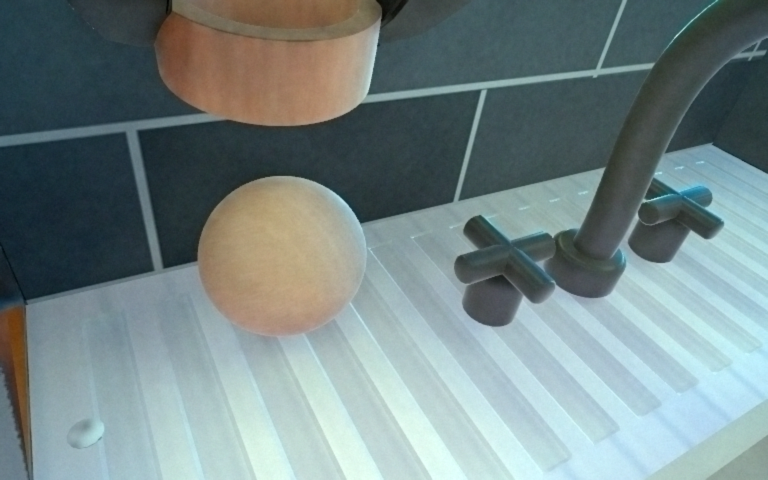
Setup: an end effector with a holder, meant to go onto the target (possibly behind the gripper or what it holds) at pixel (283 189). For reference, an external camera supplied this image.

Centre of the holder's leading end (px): (268,68)
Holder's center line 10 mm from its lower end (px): (269,18)
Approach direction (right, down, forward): [-0.12, 0.78, 0.62]
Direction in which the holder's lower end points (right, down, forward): [-0.17, 0.70, 0.70]
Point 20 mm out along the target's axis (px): (283,109)
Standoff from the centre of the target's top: 28.1 mm
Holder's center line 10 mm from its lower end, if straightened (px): (268,15)

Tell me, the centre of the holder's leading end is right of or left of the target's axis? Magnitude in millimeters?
Left, 2.9 mm

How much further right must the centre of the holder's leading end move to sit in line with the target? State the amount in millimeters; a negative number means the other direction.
+2.9

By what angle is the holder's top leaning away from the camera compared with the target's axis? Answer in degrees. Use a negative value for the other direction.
-7

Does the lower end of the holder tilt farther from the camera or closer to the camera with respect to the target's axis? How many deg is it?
Farther, 7°

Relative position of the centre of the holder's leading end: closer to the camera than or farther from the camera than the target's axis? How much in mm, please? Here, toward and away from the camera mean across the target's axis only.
Farther, 1.1 mm

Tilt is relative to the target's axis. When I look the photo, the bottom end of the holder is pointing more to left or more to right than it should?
left

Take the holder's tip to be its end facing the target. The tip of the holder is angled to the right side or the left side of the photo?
It is angled to the left side.
